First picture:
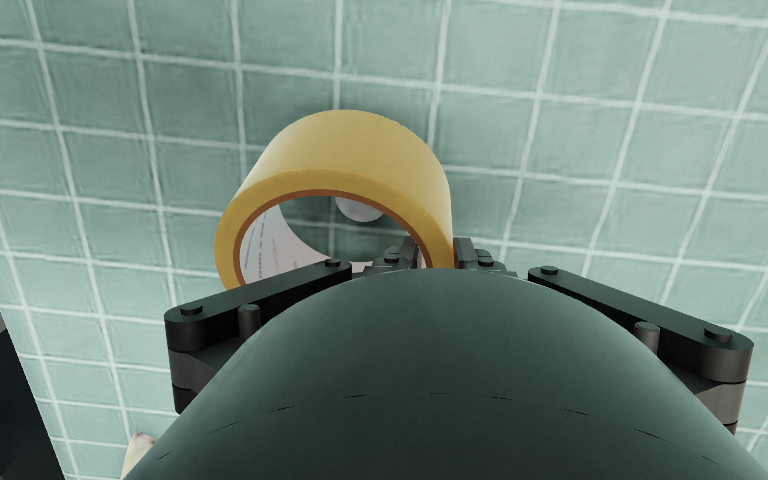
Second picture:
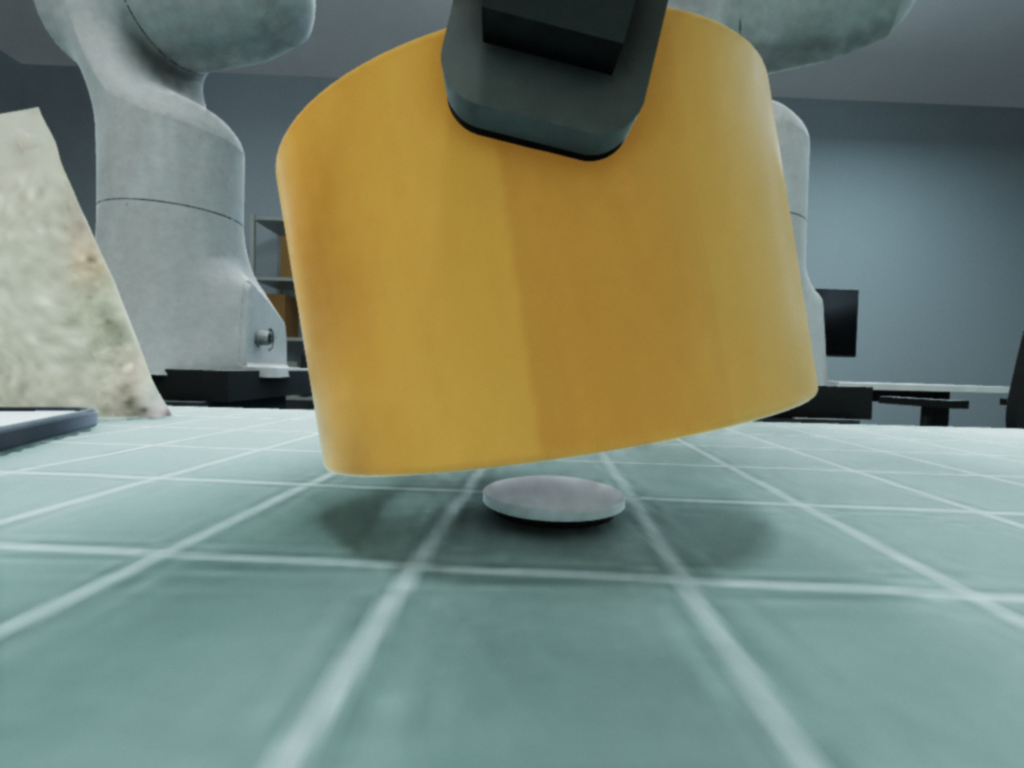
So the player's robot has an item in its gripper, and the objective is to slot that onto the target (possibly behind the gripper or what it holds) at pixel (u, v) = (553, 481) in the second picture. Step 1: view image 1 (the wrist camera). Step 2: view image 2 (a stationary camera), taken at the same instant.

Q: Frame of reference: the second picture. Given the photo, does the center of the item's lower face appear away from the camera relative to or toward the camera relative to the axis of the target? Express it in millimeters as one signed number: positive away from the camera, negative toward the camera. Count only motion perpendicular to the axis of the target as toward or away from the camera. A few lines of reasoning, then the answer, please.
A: The second picture: leading end at (560, 423), target at (553, 481)
The first picture: leading end at (352, 203), target at (361, 197)
Let g be the gap along the axis, d the offset away from the second picture's camera, and s the offset to the right in the second picture
s ≈ 1.2 mm
In the second picture it looks 12.0 mm out along the axis: 0.98 g + 0.21 d = 12.0
In the first picture it looks -3.8 mm across the axis (right is positive): -0.98 d - 0.17 s = -3.8
Solving: g = 11.5 mm, d = 3.7 mm
Final answer: 3.7
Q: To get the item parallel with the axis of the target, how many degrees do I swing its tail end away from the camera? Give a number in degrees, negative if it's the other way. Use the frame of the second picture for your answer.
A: 0
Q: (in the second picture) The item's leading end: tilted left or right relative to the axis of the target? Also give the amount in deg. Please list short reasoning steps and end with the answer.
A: Leading end at (560, 423)
50 mm back along its center line: (522, 189)
If it were straight, that would be at (567, 184)
The difference has a component of 44.8 px left
At about 4.78 px/mm, that's 44.8 / 4.78 = 9.4 mm
Its tail end leans asin(9.4 / 50) = 11° that way, so its leading end points right
Final answer: Right, 11°
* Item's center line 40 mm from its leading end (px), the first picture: (338, 254)
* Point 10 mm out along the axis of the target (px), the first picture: (359, 205)
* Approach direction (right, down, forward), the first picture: [0.06, -0.44, 0.90]
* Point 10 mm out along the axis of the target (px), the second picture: (554, 432)
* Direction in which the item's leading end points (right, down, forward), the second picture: [0.16, 0.99, 0.00]
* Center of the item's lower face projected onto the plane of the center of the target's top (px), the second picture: (559, 478)
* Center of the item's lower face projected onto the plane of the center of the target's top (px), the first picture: (354, 194)
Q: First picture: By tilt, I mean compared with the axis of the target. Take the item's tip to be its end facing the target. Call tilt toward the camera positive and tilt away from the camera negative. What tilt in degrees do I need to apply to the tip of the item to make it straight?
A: -11°
